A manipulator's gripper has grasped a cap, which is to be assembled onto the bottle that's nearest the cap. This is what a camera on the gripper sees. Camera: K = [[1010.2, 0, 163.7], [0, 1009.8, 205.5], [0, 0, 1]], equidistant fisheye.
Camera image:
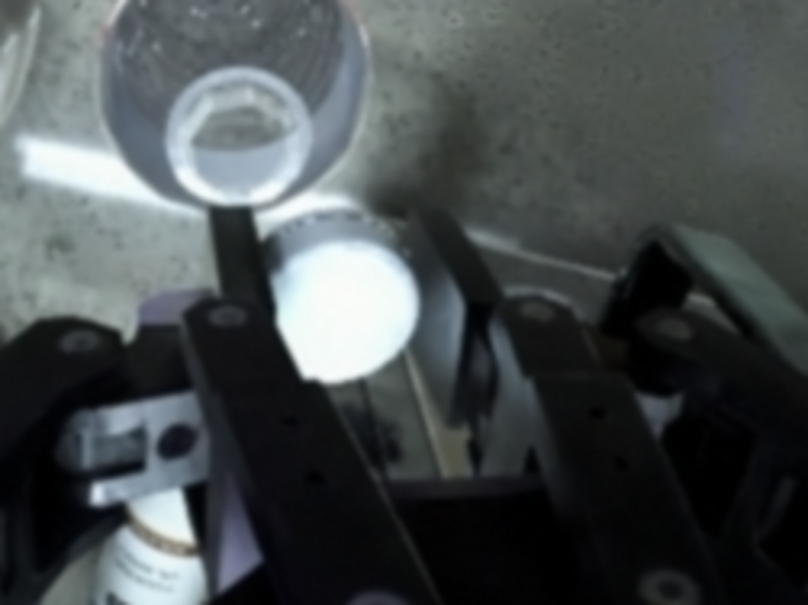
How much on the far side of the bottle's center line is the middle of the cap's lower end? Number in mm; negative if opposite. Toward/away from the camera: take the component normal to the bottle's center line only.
+14.3

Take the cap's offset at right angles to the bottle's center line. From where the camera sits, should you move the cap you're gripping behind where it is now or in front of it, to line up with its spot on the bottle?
In front

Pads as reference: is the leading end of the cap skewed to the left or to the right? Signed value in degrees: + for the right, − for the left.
-1

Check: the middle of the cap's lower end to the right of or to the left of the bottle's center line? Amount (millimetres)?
Right, 11.0 mm

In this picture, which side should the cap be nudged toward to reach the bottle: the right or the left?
It should be nudged toward the left.

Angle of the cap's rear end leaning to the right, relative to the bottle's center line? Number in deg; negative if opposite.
+3
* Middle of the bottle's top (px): (240, 154)
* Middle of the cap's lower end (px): (326, 280)
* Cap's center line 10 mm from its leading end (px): (337, 311)
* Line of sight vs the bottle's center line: 21°
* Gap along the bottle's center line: 28.5 mm
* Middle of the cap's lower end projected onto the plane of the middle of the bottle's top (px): (309, 211)
